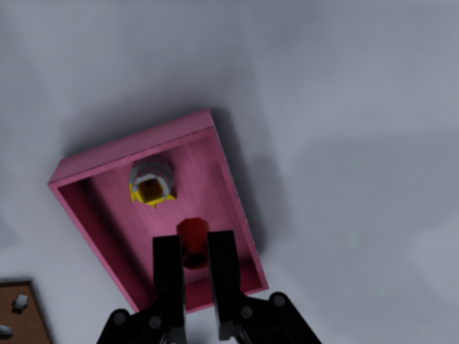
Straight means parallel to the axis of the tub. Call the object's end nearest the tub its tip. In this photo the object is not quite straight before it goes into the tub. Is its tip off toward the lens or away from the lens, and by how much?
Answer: Toward the lens, 16°

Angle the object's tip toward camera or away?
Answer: away

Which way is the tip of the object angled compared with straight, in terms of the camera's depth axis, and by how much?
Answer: Toward the camera, 16°

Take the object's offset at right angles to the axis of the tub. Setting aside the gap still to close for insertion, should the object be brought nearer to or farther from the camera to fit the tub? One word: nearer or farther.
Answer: farther

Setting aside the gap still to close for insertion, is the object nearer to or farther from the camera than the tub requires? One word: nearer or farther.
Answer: nearer

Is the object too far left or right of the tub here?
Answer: right

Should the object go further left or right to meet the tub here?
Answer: left

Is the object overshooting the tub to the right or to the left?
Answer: right
